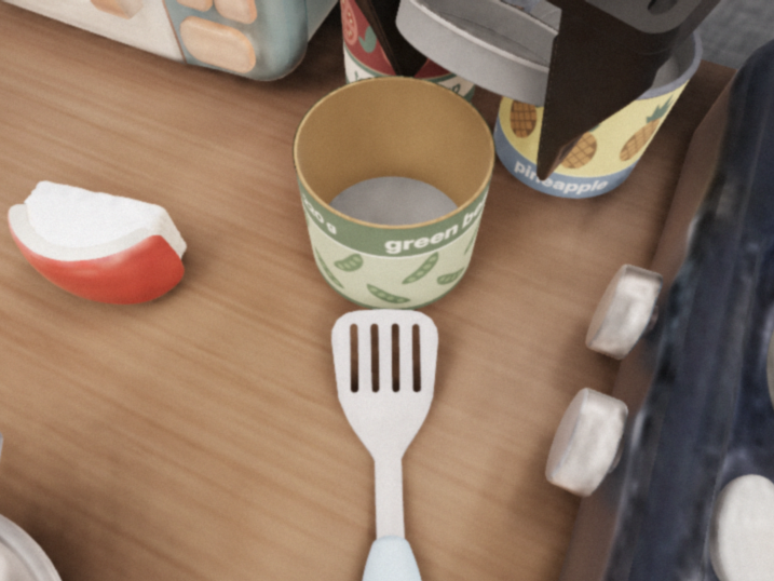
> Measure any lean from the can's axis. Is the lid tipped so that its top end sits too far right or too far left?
right

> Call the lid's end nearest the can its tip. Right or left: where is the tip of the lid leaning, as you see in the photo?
left

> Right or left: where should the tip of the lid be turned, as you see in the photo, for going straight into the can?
right

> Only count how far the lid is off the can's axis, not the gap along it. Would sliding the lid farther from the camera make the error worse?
Yes

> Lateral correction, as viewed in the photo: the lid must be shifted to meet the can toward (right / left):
Left

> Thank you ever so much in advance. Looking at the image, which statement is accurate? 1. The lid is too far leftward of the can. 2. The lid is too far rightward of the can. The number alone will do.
2

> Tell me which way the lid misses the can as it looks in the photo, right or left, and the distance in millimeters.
Right, 25 millimeters

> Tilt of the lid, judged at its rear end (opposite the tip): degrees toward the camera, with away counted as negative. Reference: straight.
-22°

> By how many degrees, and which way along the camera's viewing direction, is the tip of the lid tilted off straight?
22° toward the camera

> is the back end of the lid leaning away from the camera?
yes
